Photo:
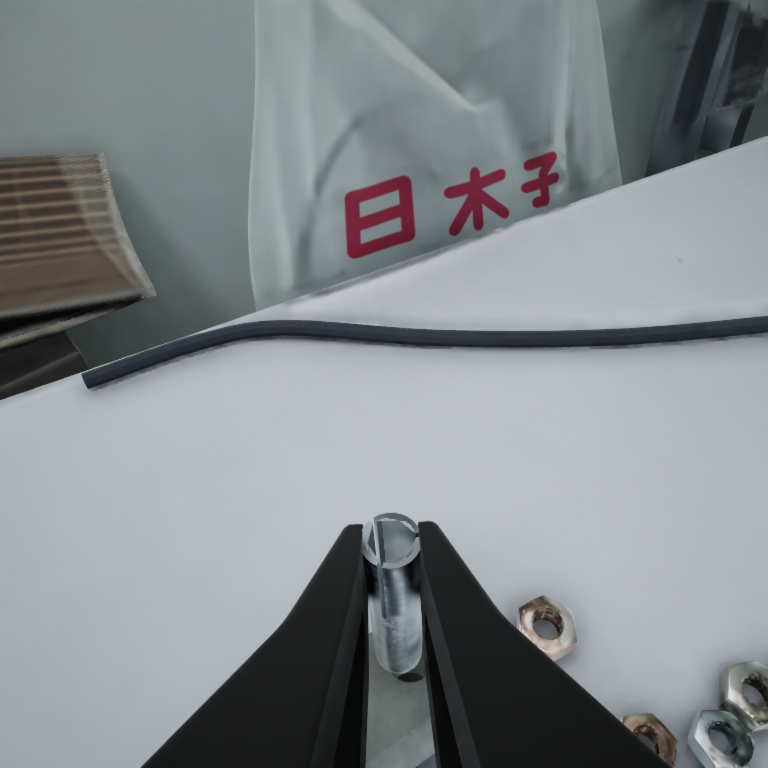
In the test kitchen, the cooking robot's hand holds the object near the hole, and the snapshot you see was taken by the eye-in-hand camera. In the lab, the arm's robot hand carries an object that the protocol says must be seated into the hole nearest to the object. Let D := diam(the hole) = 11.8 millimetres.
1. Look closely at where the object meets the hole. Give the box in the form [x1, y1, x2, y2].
[310, 550, 500, 740]
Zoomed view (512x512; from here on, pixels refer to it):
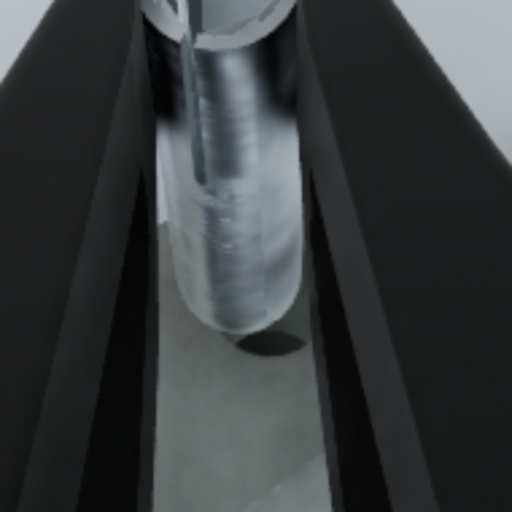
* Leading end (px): [238, 267]
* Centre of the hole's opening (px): [268, 286]
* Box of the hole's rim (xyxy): [203, 221, 334, 356]
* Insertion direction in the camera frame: [0.04, 0.71, 0.71]
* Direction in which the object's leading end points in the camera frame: [0.05, 0.71, 0.71]
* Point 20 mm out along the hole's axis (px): [265, 193]
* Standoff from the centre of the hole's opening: 14.3 mm
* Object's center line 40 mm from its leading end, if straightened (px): [223, 27]
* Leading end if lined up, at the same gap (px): [266, 222]
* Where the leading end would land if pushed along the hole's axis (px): [242, 329]
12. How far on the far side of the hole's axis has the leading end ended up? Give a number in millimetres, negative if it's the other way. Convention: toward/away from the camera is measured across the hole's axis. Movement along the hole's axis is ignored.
-3.6
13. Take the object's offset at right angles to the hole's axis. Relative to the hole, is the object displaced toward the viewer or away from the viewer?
Toward the viewer
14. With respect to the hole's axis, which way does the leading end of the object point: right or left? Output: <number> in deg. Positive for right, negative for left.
0
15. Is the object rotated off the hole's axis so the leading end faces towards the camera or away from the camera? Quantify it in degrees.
0°
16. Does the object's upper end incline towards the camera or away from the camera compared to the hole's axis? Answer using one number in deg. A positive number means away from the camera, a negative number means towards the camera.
0
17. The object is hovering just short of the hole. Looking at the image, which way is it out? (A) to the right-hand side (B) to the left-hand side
B
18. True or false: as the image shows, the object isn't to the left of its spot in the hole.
False
